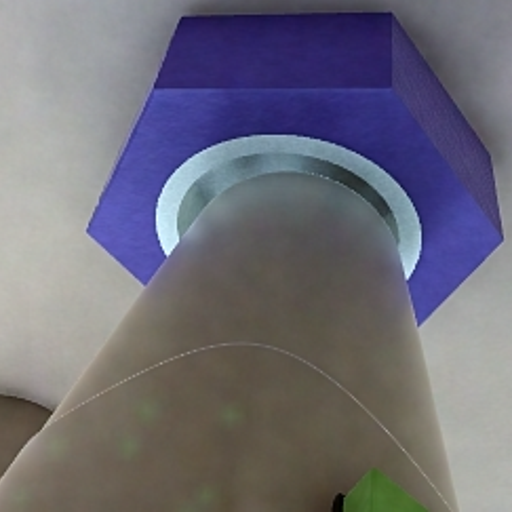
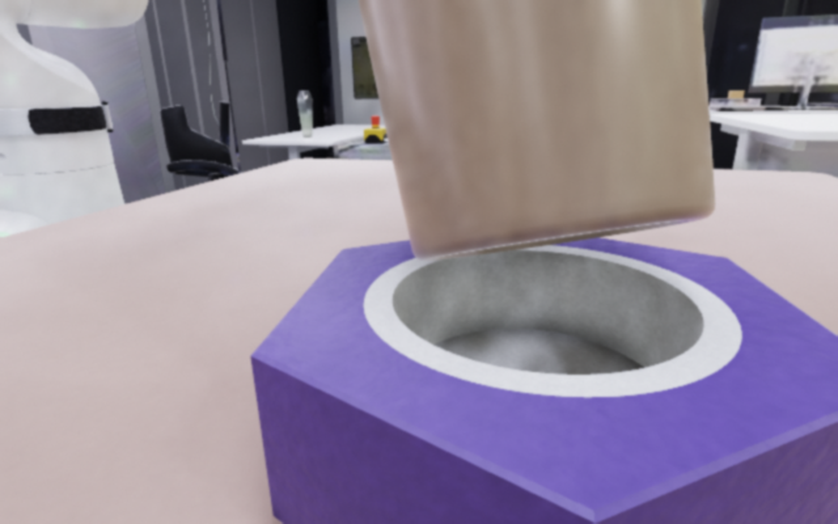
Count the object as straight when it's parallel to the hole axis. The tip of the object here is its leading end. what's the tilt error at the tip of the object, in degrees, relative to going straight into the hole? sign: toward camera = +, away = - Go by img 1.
-22°
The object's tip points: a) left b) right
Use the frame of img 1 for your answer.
b
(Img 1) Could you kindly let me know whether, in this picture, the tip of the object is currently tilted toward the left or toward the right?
The tip is tilted toward the right.
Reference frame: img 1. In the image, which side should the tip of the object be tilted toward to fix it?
Left
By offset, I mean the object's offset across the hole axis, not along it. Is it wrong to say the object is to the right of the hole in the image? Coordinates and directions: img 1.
No
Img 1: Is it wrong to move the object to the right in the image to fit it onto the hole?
Yes
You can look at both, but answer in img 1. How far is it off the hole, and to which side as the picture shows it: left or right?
3.1 mm to the right
